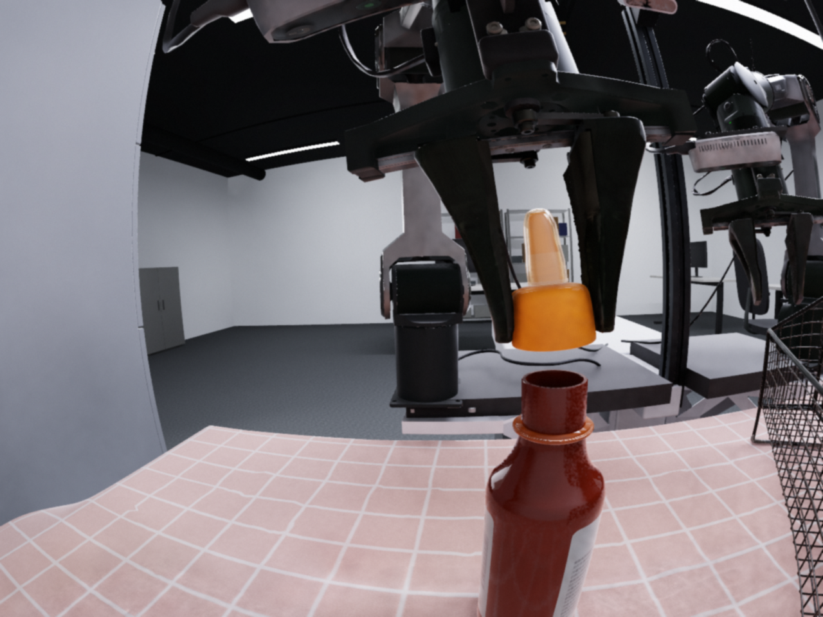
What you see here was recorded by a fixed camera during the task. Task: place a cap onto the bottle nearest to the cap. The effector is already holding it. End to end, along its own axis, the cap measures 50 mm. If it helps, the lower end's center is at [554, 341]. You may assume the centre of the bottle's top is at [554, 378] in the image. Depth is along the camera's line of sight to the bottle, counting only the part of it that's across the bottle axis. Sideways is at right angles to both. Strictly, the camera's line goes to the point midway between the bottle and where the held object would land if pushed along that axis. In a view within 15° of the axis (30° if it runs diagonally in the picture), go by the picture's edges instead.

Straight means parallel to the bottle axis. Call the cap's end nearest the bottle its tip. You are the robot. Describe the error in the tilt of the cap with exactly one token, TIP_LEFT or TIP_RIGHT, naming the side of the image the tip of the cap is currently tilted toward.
TIP_RIGHT
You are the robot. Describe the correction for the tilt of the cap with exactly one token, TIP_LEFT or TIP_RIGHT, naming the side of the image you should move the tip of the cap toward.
TIP_LEFT
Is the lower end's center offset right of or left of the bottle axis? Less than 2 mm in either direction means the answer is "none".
none
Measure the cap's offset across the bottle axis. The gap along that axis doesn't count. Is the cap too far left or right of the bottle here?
left
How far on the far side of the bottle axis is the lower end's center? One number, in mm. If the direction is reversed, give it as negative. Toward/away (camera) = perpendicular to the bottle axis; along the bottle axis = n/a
5
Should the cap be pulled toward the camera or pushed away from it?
pulled
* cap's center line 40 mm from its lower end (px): [543, 234]
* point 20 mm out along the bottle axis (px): [556, 324]
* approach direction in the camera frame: [0.05, 0.99, 0.11]
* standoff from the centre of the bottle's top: 13 mm
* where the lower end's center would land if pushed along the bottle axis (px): [553, 374]
